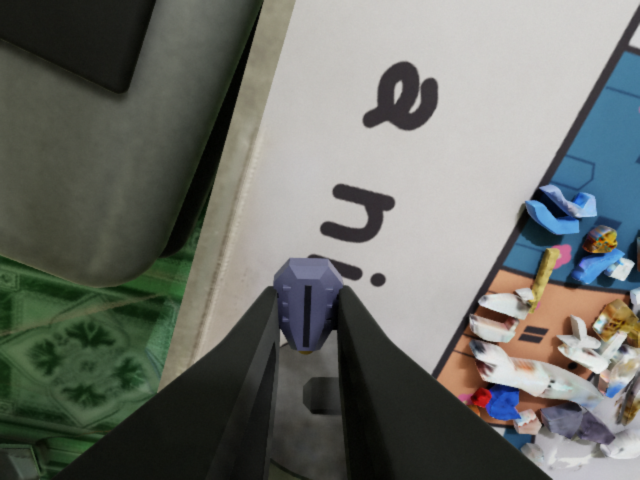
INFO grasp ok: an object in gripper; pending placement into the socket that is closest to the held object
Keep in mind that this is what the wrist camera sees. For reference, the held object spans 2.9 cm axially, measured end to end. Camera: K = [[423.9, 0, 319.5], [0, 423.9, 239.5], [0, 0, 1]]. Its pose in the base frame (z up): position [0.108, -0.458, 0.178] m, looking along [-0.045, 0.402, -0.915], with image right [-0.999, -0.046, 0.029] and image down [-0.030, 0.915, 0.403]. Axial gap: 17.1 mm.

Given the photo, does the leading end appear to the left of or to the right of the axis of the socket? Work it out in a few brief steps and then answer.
Leading end at [305, 348], socket at [339, 395]
Gap along the axis ≈ 17.1 mm
Pushed straight in, it lands at [303, 394]
Its miss has a component of 35.7 px left
Scale that way ≈ 3.3 px/mm
Offset = 35.7 / 3.3 = 10.8 mm
Answer: left

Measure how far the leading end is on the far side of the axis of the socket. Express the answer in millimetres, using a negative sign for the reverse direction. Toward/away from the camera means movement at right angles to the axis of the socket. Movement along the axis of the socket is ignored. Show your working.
Leading end at [305, 348], socket at [339, 395]
Gap along the axis ≈ 17.1 mm
Pushed straight in, it lands at [303, 394]
Its miss has a component of 2.1 px to the near side
Scale that way ≈ 2.43 px/mm
Offset = 2.1 / 2.43 = 0.9 mm
Answer: -0.9

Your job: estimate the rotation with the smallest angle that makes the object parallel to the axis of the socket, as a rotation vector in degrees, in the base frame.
[3, 0, 0]

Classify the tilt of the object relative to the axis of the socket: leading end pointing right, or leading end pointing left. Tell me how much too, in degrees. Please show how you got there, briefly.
Leading end at [305, 348]
20 mm back along its center line: [307, 290]
If it were straight, that would be at [308, 288]
The difference has a component of 0.1 px right
At about 3.76 px/mm, that's 0.1 / 3.76 = 0.0 mm
Its rear end leans asin(0.0 / 20) = 0° that way
Answer: 0°

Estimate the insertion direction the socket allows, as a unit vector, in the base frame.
[0.00, 1.00, 0.00]

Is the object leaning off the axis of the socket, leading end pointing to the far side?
yes

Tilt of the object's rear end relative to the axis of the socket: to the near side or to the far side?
near side

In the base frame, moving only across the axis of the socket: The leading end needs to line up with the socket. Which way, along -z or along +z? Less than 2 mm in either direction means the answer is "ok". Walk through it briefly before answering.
Move right ≈ 10.8 mm, along [-1.00, 0.00, 0.08]
Move to the far side ≈ 0.9 mm, along [-0.08, 0.00, -1.00]
z: 10.8 × 0.08 + 0.9 × -1.0 = 0.0 mm
Answer: ok
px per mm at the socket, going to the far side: 2.4
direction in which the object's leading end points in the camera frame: [-0.04, 0.89, 0.45]
